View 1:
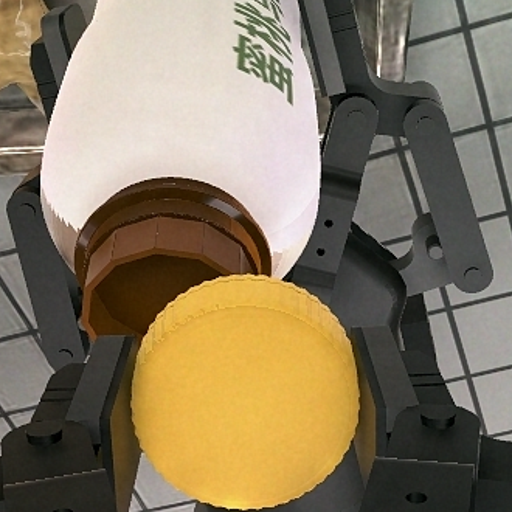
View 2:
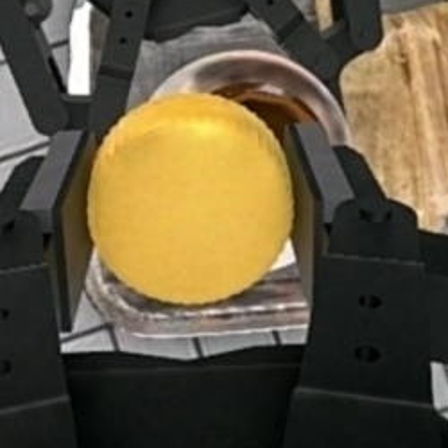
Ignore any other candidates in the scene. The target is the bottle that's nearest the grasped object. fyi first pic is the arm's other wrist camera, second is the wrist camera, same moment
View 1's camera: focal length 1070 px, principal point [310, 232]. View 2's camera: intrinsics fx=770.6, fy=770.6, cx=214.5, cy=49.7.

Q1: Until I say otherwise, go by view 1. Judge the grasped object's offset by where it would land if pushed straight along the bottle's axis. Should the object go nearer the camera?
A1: No
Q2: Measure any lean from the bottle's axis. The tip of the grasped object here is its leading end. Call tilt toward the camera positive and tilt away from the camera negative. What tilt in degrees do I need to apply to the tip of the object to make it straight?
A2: +22°
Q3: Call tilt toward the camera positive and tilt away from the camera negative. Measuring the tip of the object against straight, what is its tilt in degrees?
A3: -22°
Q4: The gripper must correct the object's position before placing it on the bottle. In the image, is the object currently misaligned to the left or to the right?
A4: To the right
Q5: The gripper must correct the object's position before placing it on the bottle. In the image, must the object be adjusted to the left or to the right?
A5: To the left
